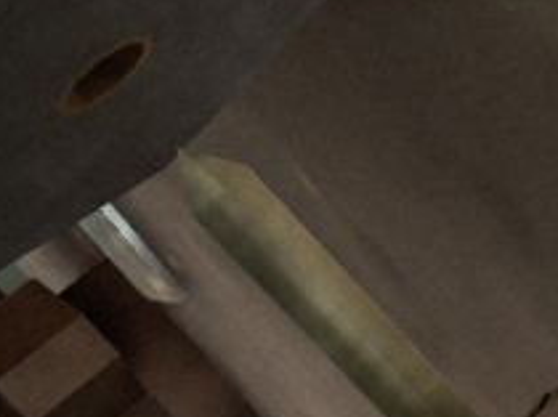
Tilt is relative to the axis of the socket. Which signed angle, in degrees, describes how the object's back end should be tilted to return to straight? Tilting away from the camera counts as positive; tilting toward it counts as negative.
-15.0°

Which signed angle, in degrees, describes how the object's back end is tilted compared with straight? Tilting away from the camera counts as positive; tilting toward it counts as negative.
+15.0°

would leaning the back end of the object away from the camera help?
no

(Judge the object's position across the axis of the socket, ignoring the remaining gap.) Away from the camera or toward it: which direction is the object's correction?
Toward the camera.

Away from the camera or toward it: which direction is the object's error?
Away from the camera.
